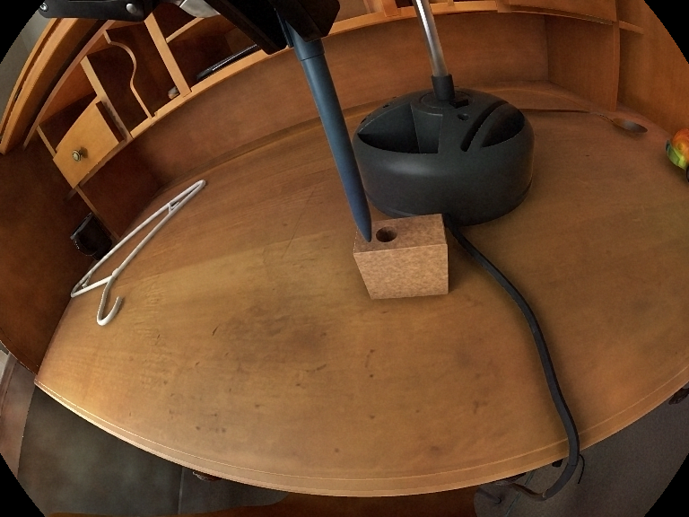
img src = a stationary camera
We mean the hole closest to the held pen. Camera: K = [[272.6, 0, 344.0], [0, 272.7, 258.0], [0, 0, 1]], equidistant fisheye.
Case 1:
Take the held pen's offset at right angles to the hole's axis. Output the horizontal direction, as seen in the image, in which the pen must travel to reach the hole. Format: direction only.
right
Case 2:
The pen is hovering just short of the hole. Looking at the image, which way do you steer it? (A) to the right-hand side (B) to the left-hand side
A
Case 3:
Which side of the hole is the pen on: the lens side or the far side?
the lens side
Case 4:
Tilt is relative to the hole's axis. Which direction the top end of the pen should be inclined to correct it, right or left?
It should be inclined to the left.
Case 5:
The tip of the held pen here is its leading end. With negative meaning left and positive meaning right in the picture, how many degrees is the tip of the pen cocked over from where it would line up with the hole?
-2°
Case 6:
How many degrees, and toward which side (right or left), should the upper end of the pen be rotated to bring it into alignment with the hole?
2° to the left
